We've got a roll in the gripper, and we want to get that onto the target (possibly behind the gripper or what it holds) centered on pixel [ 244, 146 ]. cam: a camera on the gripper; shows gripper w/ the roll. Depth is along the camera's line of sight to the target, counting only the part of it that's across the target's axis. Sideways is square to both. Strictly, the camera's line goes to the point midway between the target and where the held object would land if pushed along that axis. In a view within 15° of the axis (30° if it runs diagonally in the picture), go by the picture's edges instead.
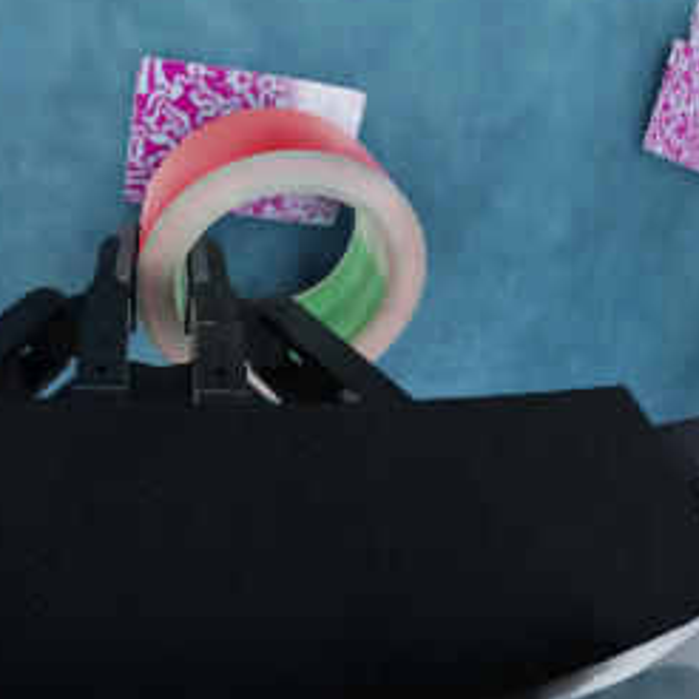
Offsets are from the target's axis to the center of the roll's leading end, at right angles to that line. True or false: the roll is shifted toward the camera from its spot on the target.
False
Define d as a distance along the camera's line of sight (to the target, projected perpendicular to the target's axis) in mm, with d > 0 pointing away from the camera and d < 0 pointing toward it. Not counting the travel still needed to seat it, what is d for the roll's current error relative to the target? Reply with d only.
33.0
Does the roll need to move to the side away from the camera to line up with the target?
No
